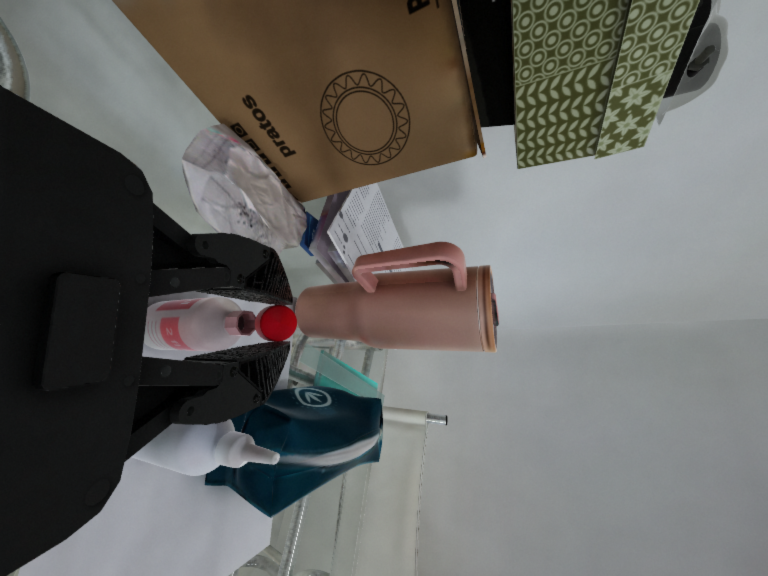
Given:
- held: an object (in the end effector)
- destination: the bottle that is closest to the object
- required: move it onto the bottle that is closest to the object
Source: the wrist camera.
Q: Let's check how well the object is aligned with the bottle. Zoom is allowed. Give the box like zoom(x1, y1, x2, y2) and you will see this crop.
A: zoom(200, 250, 320, 370)
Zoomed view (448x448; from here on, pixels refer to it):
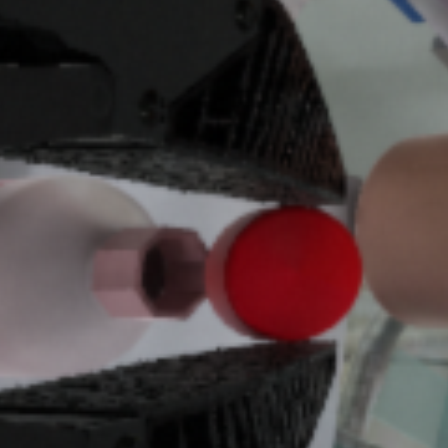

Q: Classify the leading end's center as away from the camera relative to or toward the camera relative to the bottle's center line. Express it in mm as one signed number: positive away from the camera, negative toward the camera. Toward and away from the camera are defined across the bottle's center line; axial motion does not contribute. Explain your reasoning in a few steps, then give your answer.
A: Leading end at (273, 273), bottle at (175, 272)
Gap along the axis ≈ 27.3 mm
Pushed straight on, it lands at (166, 276)
Its miss has a component of 9.2 px toward the camera
Scale that way ≈ 4.43 px/mm
Offset = 9.2 / 4.43 = 2.1 mm
Answer: -2.1

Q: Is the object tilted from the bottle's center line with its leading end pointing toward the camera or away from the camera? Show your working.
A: If it were straight, the object would be seen about 44° from end-on
It's seen about 15° from end-on
Its back end leans 44 - 15 = 29° toward the camera, so its leading end points away from the camera
Answer: Away

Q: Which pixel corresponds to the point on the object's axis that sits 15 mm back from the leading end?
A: (297, 272)

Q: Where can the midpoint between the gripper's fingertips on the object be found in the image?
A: (318, 272)

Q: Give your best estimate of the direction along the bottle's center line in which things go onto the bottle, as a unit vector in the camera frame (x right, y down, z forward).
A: [-0.91, 0.07, 0.41]

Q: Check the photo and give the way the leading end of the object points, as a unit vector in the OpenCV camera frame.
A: [-0.59, 0.11, 0.80]

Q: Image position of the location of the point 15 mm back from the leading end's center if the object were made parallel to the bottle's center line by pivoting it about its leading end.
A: (337, 272)

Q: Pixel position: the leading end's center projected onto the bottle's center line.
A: (282, 269)
